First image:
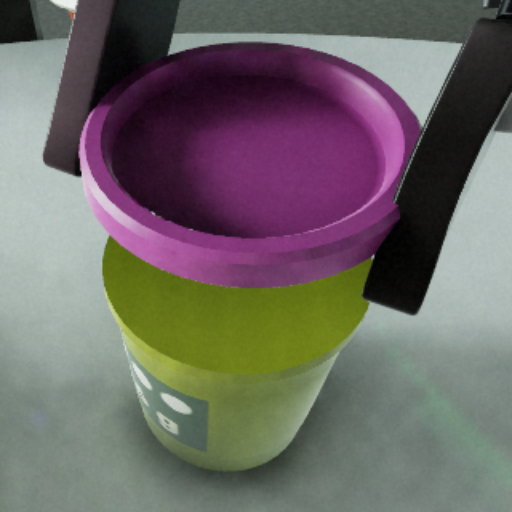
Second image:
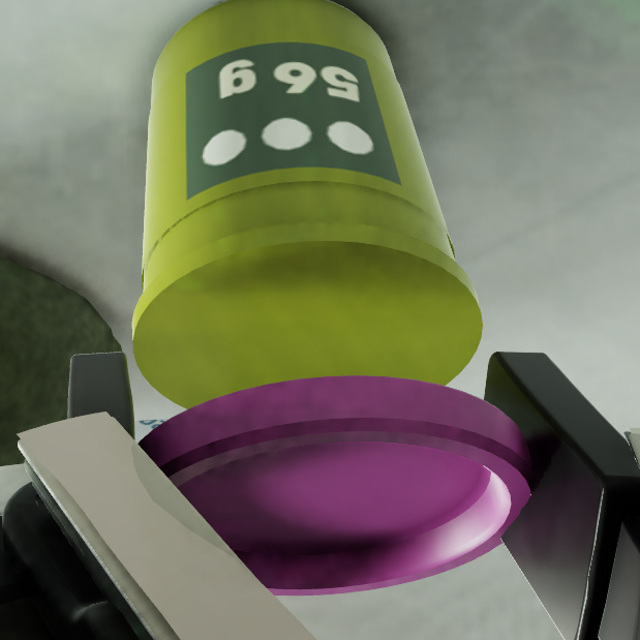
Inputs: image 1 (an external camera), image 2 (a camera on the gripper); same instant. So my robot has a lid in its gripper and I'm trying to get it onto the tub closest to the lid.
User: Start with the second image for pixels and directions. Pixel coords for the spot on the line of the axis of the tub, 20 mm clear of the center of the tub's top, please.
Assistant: (317, 480)
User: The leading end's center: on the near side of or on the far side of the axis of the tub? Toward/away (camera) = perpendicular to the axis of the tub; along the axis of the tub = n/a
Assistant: near side
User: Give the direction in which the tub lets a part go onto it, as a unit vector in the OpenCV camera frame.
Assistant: [0.00, -0.81, 0.58]
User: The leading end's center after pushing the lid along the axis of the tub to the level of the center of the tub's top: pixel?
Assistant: (308, 336)
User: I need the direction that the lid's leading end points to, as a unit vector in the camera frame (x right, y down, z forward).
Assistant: [-0.03, -0.82, 0.56]
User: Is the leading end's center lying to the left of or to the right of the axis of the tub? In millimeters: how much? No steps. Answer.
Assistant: 0 mm
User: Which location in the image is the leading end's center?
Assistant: (320, 475)
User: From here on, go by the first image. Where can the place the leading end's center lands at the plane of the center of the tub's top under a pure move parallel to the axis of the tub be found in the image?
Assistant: (237, 248)
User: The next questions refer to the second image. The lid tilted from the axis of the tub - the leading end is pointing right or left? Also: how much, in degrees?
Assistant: 1 degree left
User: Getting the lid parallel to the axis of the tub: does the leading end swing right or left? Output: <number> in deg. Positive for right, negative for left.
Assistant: 1
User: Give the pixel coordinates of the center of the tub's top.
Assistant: (306, 345)
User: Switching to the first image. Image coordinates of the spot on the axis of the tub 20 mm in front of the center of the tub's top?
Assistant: (235, 170)
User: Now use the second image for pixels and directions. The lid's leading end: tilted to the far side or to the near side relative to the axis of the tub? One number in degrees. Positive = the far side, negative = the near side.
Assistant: -1
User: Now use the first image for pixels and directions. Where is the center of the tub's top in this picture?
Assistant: (232, 256)
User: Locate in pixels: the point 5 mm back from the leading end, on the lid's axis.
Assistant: (243, 135)
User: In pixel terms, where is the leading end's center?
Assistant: (241, 160)
